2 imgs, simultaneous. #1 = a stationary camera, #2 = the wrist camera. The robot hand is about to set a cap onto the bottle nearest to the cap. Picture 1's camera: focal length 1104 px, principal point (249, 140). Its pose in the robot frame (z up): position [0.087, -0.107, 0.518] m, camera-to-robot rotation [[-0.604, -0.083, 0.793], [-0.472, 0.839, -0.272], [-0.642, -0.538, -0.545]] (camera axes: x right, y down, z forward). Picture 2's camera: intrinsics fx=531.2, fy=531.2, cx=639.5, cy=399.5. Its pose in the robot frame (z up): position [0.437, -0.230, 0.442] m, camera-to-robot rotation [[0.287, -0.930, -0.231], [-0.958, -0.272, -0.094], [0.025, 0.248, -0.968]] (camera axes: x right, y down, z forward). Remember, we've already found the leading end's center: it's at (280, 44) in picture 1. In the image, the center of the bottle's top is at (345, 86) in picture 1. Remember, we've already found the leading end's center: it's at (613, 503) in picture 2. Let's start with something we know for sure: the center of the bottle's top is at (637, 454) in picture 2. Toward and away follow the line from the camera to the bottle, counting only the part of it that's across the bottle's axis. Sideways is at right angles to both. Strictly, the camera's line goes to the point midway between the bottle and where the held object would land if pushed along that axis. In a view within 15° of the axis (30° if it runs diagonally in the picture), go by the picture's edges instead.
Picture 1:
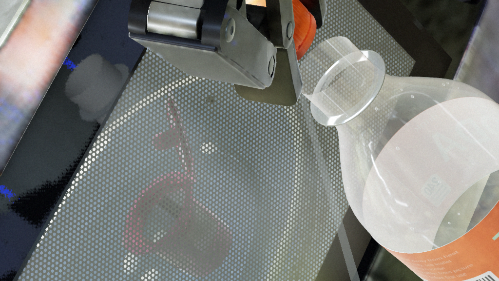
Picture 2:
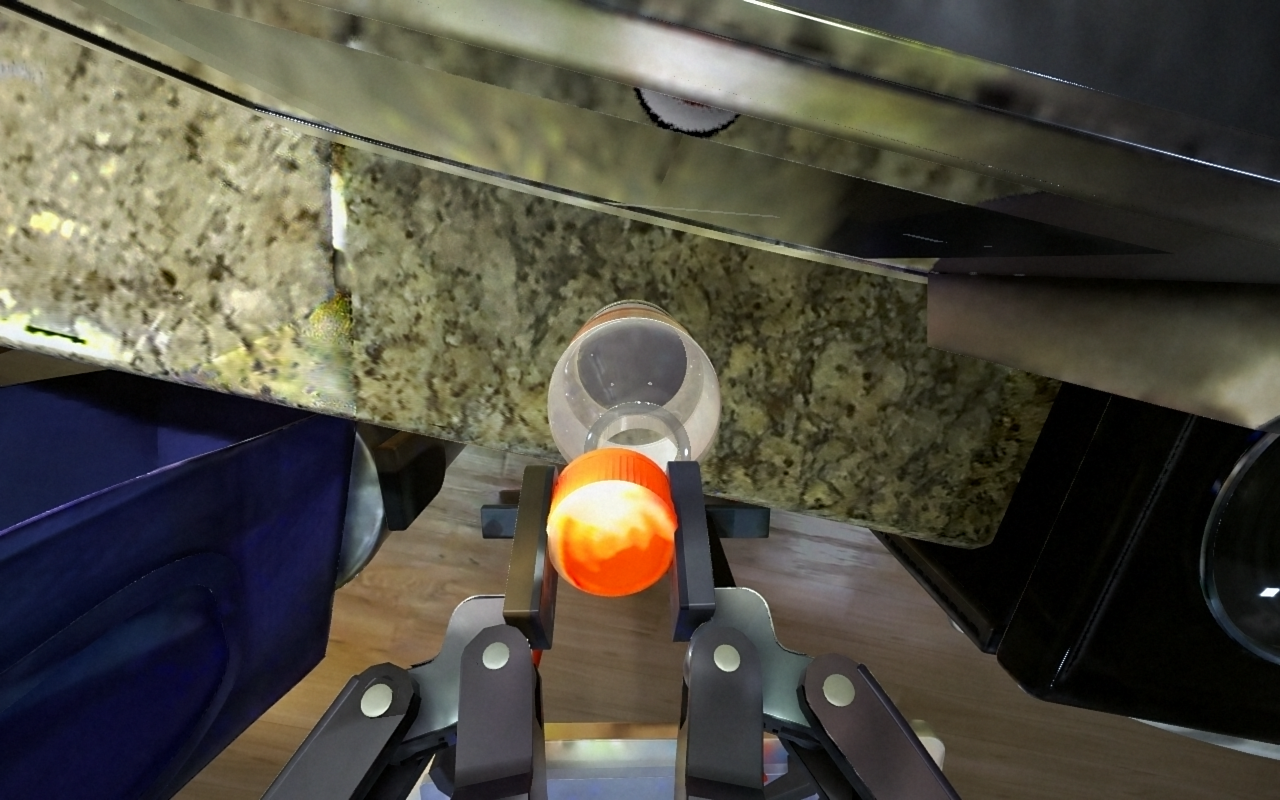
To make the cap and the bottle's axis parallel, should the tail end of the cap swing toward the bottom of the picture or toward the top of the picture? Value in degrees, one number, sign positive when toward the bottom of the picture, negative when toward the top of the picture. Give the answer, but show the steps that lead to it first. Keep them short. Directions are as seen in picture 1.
Leading end at (280, 44)
10 mm back along its center line: (263, 26)
If it were straight, that would be at (261, 27)
The difference has a component of 1.8 px toward the top of the picture
At about 2.98 px/mm, that's 1.8 / 2.98 = 0.6 mm
Its tail end leans asin(0.6 / 10) = 3° that way, so its leading end points toward the bottom of the picture
Answer: +3

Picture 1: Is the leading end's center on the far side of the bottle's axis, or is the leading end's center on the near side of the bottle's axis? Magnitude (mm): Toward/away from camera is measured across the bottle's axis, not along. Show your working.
Picture 1: leading end at (280, 44), bottle at (345, 86)
Picture 2: leading end at (613, 503), bottle at (637, 454)
Let g be the gap along the axis, d the offset away from picture 1's camera, and s the offset downward in picture 1
s ≈ 5.1 mm
In picture 1 it looks 26.0 mm out along the axis: 0.82 g + 0.57 d = 26.0
In picture 2 it looks 11.4 mm out along the axis: 0.35 g - 0.67 d - 0.66 s = 11.4
Solving: g = 34.5 mm, d = -4.0 mm
Answer: 4.0 mm to the near side

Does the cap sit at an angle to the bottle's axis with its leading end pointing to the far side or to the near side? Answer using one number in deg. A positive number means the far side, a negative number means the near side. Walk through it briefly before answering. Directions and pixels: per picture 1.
If it were straight, the cap would be seen about 59° from end-on
It's seen about 57° from end-on
Its tail end leans 59 - 57 = 2° to the near side, so its leading end points to the far side
Answer: +2
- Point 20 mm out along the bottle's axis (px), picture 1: (312, 53)
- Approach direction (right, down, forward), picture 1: [0.64, 0.54, 0.55]
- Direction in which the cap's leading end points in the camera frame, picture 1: [0.59, 0.57, 0.58]
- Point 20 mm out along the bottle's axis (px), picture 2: (639, 480)
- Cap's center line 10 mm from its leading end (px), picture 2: (612, 526)
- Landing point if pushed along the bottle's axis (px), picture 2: (615, 454)
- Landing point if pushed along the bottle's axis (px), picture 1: (340, 100)

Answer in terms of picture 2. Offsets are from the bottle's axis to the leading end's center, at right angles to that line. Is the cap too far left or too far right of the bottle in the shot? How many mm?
Left, 6.6 mm

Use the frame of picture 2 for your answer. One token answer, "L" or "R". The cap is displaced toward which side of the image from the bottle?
L
